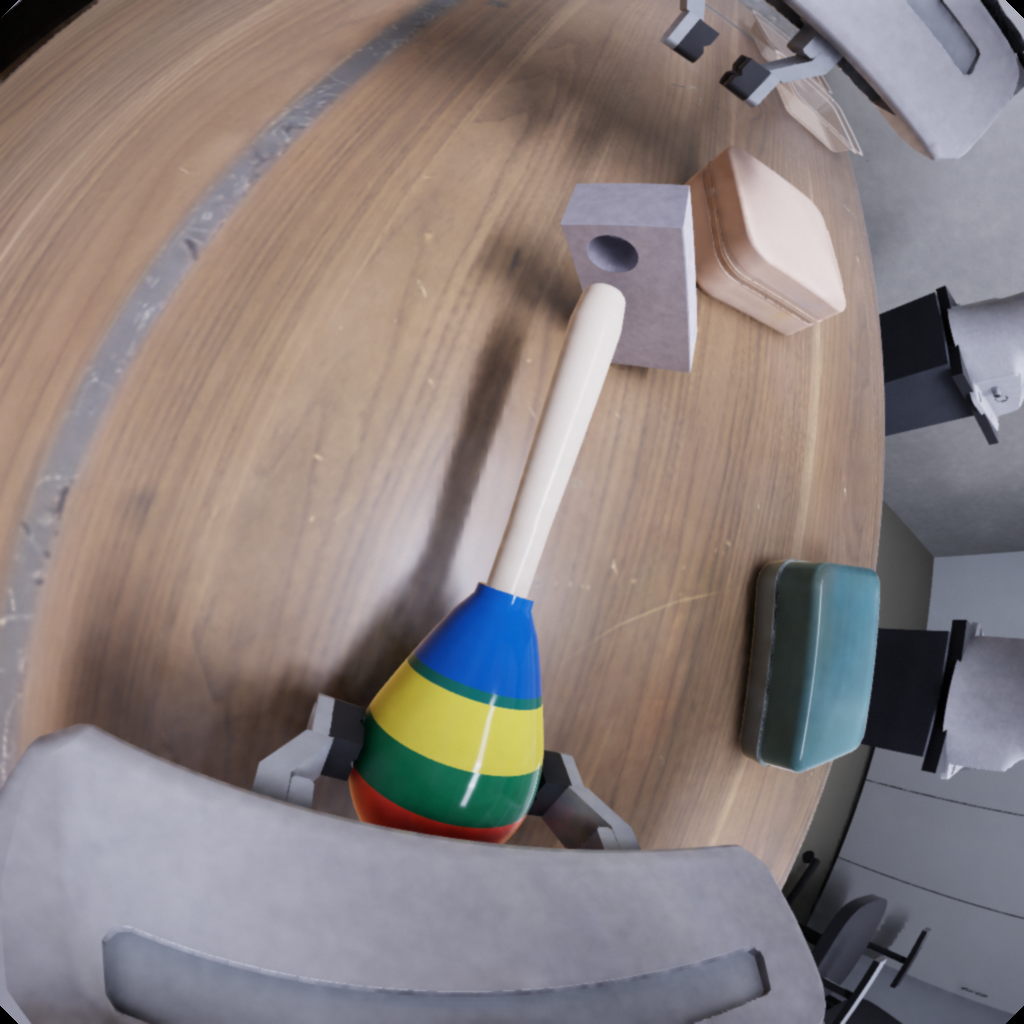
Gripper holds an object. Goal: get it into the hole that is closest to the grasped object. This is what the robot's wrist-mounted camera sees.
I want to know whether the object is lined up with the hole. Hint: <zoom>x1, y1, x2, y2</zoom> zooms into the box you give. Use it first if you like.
<zoom>480, 190, 740, 450</zoom>
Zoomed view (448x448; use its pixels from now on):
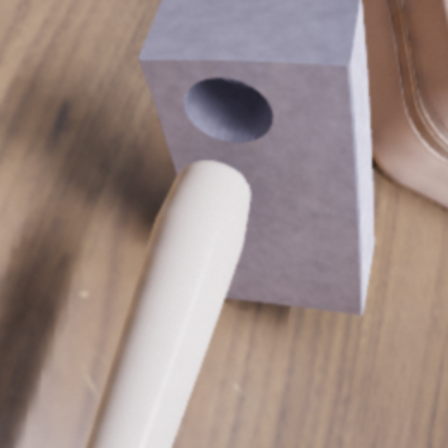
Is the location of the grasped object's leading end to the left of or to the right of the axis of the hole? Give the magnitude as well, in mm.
2 mm right
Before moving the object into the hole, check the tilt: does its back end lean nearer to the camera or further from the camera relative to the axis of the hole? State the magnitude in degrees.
7° further
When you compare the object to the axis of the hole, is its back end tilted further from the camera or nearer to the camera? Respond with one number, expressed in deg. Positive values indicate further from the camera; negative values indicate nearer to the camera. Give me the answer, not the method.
7
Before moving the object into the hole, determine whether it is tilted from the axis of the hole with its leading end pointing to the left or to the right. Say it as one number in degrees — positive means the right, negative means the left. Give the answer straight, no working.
2
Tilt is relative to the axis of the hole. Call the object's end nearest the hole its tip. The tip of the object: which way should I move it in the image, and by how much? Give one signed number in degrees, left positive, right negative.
2°
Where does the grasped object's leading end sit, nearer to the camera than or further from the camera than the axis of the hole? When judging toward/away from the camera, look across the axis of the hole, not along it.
Further
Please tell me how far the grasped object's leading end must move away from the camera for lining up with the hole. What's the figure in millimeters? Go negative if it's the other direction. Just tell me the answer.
-4
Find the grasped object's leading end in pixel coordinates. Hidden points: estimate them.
(217, 175)
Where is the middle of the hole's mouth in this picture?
(228, 111)
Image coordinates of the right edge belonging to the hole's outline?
(272, 124)
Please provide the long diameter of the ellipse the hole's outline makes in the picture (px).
91
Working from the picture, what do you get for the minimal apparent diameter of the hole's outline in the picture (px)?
61
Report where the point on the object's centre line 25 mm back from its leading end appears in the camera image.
(183, 281)
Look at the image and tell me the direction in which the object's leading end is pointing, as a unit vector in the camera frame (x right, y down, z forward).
[0.33, -0.94, 0.10]
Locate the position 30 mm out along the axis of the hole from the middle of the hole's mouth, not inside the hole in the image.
(196, 220)
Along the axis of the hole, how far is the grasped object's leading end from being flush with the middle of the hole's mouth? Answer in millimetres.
14 mm
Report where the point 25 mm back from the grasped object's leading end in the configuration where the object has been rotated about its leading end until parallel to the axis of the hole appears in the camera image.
(189, 275)
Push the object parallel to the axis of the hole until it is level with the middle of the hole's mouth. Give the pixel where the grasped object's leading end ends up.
(231, 126)
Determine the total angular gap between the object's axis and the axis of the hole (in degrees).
7
